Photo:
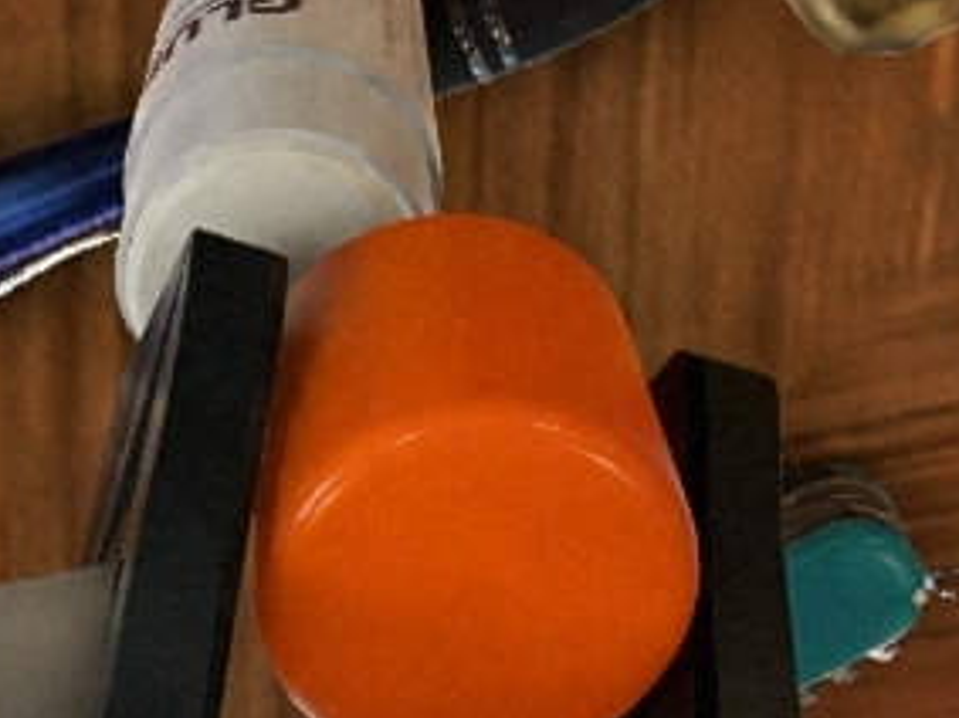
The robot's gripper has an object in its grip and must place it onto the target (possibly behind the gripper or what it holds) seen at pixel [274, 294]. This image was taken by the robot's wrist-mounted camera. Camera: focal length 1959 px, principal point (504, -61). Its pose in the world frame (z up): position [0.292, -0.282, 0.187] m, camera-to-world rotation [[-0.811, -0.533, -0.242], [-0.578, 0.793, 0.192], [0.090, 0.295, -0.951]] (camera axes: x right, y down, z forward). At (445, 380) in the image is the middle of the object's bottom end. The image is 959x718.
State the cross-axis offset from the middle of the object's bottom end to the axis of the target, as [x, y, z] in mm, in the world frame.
[11.9, 4.6, 0.0]
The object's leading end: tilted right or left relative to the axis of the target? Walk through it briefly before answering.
Leading end at (445, 380)
20 mm back along its center line: (481, 553)
If it were straight, that would be at (464, 542)
The difference has a component of 17.0 px right
At about 15.93 px/mm, that's 17.0 / 15.93 = 1.1 mm
Its rear end leans asin(1.1 / 20) = 3° that way, so its leading end points left
Answer: Left
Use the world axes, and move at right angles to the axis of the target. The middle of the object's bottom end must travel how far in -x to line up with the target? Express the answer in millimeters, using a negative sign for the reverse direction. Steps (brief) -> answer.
Move right ≈ -12.3 mm, along [-0.81, -0.59, 0.00]
Move away from the camera ≈ -3.3 mm, along [-0.59, 0.81, 0.00]
x: -12.3 × -0.81 + -3.3 × -0.59 = 11.9 mm
Answer: -11.9
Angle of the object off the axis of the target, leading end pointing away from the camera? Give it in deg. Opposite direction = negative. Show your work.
If it were straight, the object would be seen about 30° from end-on
It's seen about 33° from end-on
Its rear end leans 33 - 30 = 3° away from the camera, so its leading end points towards the camera
Answer: -3
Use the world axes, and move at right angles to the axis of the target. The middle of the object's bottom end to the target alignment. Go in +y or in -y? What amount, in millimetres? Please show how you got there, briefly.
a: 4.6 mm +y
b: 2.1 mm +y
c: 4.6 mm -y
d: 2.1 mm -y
Move right ≈ -12.3 mm, along [-0.81, -0.59, 0.00]
Move away from the camera ≈ -3.3 mm, along [-0.59, 0.81, 0.00]
y: -12.3 × -0.59 + -3.3 × 0.81 = 4.6 mm
Answer: a
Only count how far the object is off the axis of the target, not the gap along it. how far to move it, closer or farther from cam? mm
closer, 3.3 mm
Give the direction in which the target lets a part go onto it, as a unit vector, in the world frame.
[0.00, 0.00, -1.00]
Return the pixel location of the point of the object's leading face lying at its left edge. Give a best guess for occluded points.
(251, 397)
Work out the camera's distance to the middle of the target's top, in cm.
15.1 cm
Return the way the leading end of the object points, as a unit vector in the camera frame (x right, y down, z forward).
[-0.14, -0.33, 0.93]
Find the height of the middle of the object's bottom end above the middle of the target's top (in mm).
8.2
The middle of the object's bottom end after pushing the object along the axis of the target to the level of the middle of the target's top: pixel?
(438, 325)
